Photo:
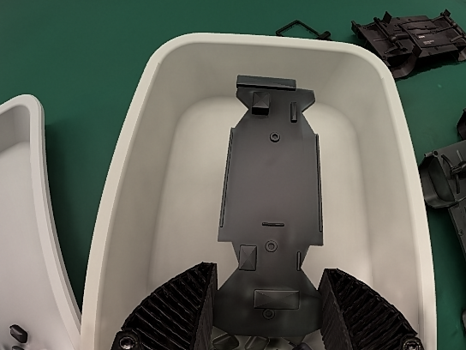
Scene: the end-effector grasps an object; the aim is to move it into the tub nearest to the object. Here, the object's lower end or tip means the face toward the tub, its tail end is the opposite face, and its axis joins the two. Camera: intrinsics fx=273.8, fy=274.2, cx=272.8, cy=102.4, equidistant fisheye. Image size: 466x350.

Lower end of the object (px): [272, 193]

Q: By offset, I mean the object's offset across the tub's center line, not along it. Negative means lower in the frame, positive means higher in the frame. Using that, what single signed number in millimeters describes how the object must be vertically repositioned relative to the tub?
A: -7.0 mm

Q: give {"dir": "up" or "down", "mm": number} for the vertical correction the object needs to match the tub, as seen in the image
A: {"dir": "down", "mm": 7.0}
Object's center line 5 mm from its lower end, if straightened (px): [273, 190]
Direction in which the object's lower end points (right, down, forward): [-0.09, 0.58, 0.81]
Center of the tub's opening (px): [266, 213]
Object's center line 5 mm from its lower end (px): [273, 190]

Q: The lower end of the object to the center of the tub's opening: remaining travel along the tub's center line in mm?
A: Unclear from nearly end-on: about 7 to 22 mm. A look from the side would help.
